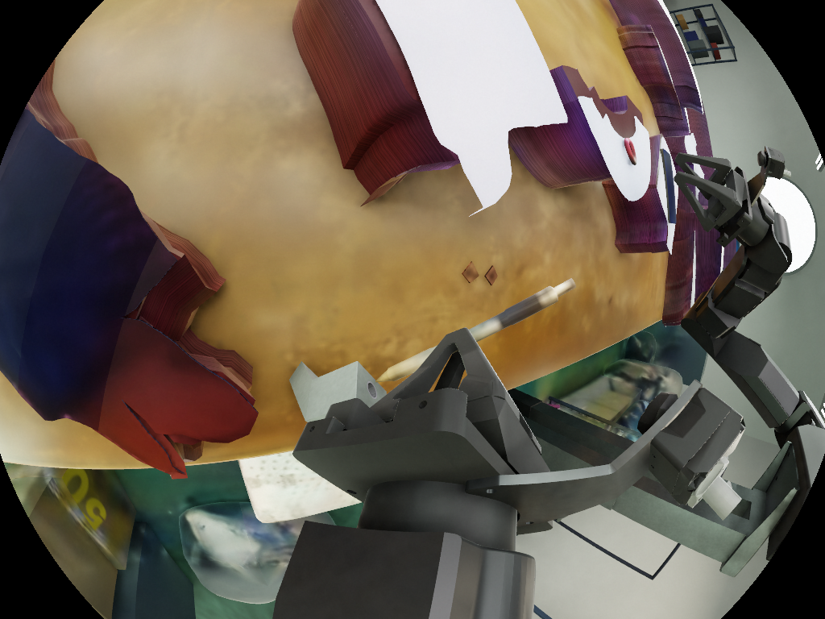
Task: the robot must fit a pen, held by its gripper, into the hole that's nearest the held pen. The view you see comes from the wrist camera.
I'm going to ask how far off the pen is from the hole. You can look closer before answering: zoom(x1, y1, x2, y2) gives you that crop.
zoom(350, 330, 450, 430)
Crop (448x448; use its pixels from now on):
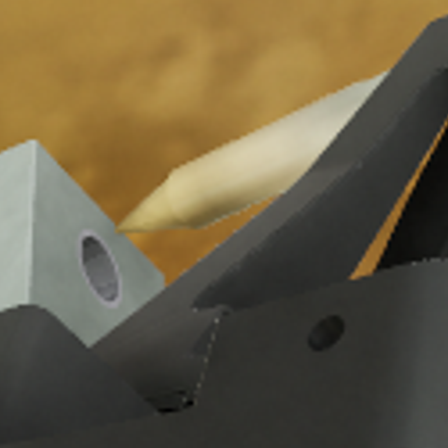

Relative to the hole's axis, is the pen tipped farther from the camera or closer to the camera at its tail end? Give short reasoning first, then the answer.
If it were straight, the pen would be seen about 67° from end-on
It's seen about 59° from end-on
Its tail end leans 67 - 59 = 8° closer to the camera, so its leading end points farther from the camera
=> closer

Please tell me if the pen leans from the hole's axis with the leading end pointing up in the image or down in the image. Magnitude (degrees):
down, 2°

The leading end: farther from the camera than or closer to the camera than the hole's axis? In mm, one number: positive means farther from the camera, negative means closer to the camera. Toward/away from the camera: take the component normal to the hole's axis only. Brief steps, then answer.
Leading end at [117, 231], hole at [100, 268]
Gap along the axis ≈ 0.8 mm
Pushed straight in, it lands at [112, 232]
Its miss has a component of 24.9 px farther from the camera
Scale that way ≈ 2.73 px/mm
Offset = 24.9 / 2.73 = 9.1 mm
=> 9.1
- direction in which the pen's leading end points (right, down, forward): [-0.83, 0.46, 0.32]
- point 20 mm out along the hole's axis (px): [221, 221]
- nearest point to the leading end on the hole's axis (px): [104, 266]
